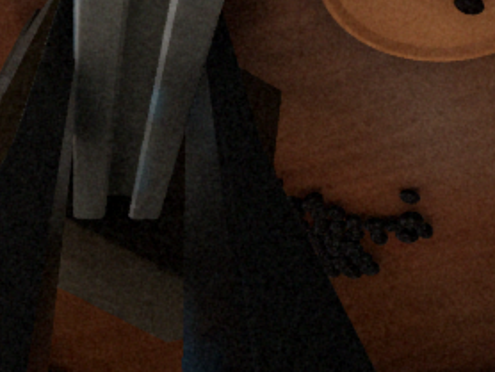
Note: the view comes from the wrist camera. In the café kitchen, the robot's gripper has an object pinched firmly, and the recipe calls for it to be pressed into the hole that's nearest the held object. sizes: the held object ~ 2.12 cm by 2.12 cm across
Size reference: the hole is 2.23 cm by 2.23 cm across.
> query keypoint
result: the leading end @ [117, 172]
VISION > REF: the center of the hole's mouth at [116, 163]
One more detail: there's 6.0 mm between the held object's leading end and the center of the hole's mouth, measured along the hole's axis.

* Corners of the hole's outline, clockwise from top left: [94, 106], [162, 143], [140, 226], [64, 186]
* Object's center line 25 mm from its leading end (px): [123, 130]
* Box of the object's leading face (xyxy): [72, 129, 160, 219]
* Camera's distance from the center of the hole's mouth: 17.8 cm
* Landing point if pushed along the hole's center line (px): [108, 179]

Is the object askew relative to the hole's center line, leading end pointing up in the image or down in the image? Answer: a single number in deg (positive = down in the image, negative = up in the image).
2.4

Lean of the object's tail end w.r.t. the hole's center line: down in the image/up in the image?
Up

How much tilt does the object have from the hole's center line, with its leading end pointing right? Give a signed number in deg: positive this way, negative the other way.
21.0

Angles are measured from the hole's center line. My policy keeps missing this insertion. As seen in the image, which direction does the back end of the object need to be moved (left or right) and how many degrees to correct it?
Right, 21.0 degrees

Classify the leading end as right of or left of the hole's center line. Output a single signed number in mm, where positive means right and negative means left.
-2

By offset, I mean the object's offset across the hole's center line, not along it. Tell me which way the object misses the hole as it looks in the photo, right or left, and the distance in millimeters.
Left, 2 millimeters

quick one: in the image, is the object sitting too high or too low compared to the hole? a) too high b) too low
b

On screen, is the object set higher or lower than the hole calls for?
lower

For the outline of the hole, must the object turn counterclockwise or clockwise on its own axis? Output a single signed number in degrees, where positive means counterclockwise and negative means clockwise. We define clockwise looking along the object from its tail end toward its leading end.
-17.4

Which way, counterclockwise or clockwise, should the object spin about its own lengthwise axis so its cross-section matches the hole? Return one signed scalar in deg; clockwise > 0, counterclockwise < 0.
17.4
